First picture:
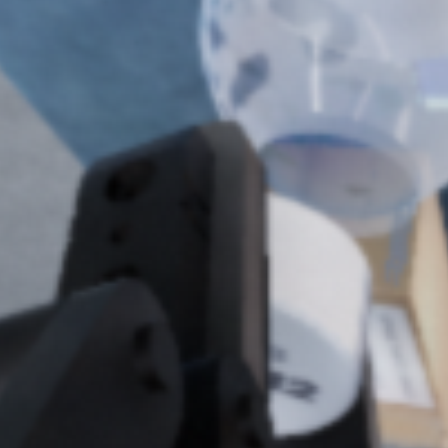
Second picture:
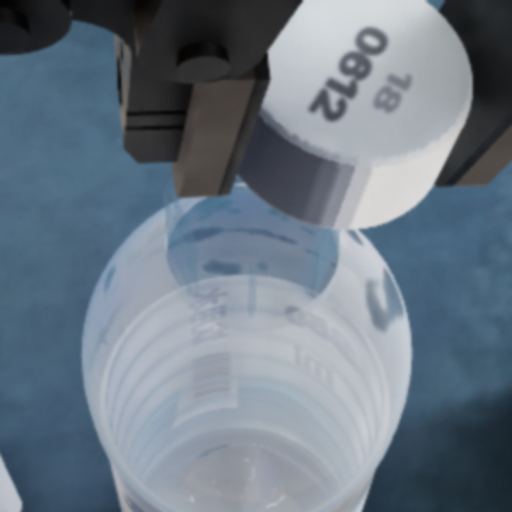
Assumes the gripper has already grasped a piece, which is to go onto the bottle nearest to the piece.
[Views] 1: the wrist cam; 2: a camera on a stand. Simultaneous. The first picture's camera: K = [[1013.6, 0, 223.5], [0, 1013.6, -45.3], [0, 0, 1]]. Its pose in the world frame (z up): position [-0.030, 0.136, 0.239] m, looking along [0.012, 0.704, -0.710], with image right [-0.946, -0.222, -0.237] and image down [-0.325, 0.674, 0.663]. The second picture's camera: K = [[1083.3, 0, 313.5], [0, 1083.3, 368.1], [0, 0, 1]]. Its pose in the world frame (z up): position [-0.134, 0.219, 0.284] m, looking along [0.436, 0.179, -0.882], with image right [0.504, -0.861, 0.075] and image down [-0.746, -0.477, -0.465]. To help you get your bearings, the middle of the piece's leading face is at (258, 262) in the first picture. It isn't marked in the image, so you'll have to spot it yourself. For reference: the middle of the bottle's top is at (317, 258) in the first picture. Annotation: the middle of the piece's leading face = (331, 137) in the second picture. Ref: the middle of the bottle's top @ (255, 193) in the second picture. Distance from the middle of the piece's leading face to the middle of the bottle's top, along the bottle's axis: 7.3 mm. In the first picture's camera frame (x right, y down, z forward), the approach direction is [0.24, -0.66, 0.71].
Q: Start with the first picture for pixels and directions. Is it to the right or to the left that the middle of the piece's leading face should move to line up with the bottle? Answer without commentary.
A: right

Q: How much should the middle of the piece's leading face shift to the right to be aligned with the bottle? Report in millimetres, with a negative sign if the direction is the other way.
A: 7.8
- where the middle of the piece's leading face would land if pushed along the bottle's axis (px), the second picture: (326, 171)

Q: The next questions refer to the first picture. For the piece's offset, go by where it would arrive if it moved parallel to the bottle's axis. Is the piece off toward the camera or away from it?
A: toward

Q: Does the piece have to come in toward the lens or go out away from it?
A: out
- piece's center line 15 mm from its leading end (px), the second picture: (355, 64)
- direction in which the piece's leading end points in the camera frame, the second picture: [-0.18, 0.41, 0.89]

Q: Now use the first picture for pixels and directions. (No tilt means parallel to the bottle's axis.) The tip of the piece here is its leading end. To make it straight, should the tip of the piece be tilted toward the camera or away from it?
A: The tip should be tilted 7° toward the camera.

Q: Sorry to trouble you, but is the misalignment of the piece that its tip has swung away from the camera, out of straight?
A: Yes
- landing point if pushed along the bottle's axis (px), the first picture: (269, 216)
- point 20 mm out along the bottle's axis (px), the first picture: (291, 394)
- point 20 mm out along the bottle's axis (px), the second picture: (259, 94)

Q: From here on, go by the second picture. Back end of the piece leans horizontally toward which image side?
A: Right

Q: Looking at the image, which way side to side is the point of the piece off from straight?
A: Left
